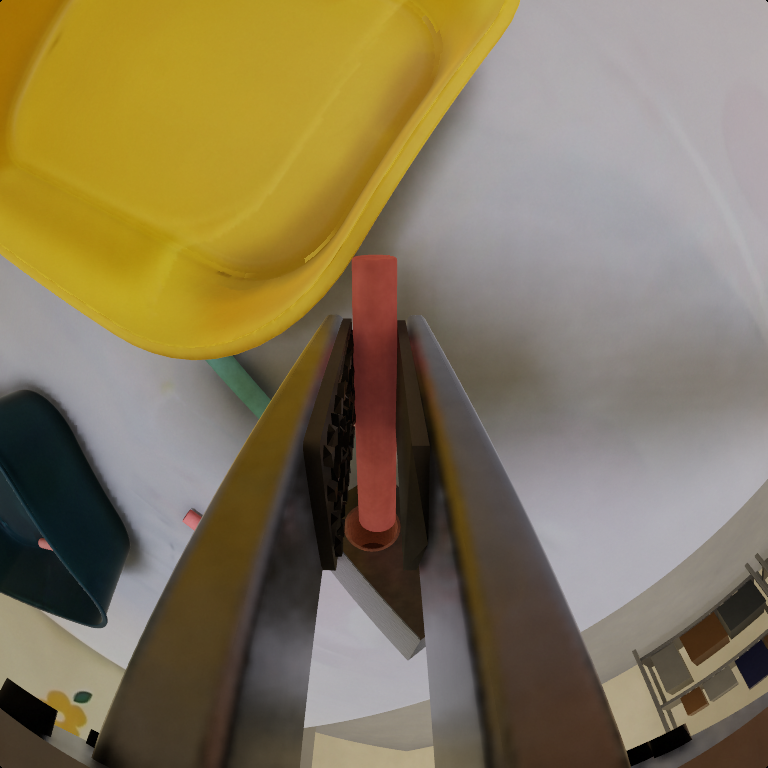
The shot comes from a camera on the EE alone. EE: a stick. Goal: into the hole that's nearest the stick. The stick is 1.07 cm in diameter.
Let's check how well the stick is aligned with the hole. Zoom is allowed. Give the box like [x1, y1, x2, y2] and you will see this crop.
[310, 390, 490, 570]
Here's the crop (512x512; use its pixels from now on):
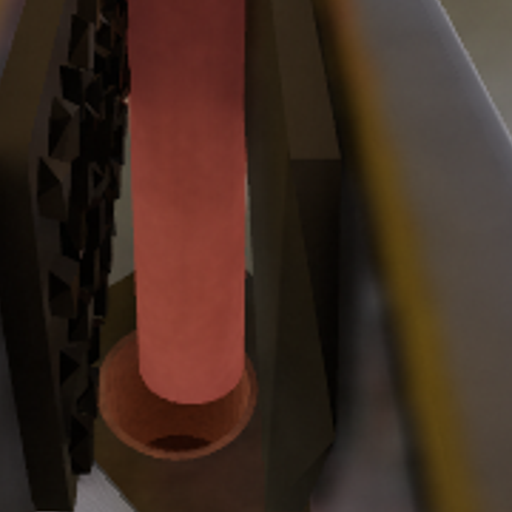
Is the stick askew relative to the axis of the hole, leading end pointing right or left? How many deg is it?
0°
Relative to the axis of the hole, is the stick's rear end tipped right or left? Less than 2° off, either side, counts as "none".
none
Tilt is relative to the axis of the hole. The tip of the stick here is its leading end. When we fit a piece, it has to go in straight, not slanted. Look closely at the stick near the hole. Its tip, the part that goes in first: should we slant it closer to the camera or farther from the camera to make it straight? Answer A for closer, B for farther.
B
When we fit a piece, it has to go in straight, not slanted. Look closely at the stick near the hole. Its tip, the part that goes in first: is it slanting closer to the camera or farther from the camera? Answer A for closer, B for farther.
A
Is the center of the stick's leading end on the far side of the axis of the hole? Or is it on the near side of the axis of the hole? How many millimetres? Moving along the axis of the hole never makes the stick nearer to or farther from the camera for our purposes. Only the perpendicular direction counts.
Far side, 0.8 mm
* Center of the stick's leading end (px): (191, 368)
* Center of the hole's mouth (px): (176, 387)
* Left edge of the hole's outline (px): (104, 387)
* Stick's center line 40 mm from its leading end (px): (187, 30)
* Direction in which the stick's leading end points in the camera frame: [0.00, 0.90, 0.44]
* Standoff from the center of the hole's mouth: 2.9 mm
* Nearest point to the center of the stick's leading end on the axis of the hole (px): (176, 374)
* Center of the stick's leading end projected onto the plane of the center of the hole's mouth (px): (191, 381)
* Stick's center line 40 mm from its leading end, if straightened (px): (192, 108)
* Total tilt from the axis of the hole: 14°
